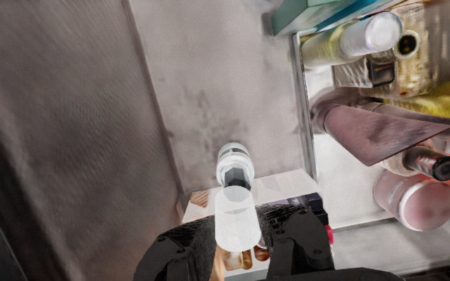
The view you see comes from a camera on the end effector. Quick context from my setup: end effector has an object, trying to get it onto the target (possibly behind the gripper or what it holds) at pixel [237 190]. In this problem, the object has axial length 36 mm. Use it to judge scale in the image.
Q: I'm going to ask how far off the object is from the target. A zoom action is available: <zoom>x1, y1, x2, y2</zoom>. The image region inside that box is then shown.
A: <zoom>190, 150, 290, 250</zoom>
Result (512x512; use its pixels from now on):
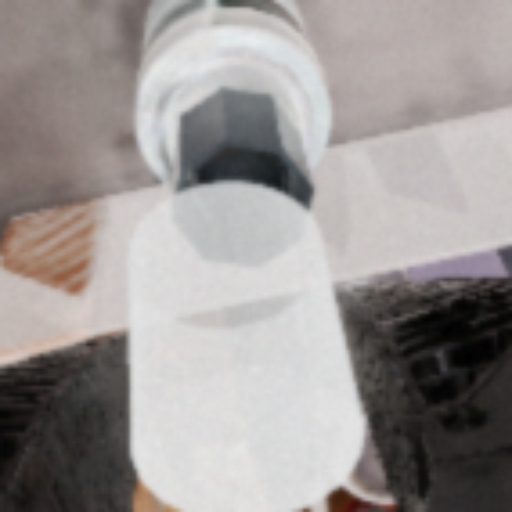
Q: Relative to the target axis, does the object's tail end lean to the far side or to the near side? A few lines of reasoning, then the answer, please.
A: If it were straight, the object would be seen about 29° from end-on
It's seen about 44° from end-on
Its tail end leans 44 - 29 = 15° to the far side, so its leading end points to the near side
Final answer: Far side
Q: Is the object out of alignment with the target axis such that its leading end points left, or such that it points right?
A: Left
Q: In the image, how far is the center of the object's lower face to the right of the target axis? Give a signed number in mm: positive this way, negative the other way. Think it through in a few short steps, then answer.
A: Leading end at (225, 258), target at (242, 204)
Gap along the axis ≈ 23.0 mm
Pushed straight on, it lands at (220, 192)
Its miss has a component of 20.6 px left
Scale that way ≈ 5.63 px/mm
Offset = 20.6 / 5.63 = 3.7 mm
Final answer: -3.7
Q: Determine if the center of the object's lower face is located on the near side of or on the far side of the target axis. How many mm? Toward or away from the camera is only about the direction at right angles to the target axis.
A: 2.6 mm to the near side
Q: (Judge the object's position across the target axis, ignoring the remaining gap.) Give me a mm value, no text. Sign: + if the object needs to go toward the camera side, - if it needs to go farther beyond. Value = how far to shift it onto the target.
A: -2.6
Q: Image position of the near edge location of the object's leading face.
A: (218, 182)
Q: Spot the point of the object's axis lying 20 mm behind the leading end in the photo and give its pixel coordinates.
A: (237, 357)
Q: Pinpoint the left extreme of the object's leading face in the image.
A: (127, 268)
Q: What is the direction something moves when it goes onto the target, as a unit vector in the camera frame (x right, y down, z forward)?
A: [0.00, -0.25, 0.97]
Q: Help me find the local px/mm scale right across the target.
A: 5.6
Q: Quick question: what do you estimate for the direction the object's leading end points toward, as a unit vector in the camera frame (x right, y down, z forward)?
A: [-0.05, -0.48, 0.87]
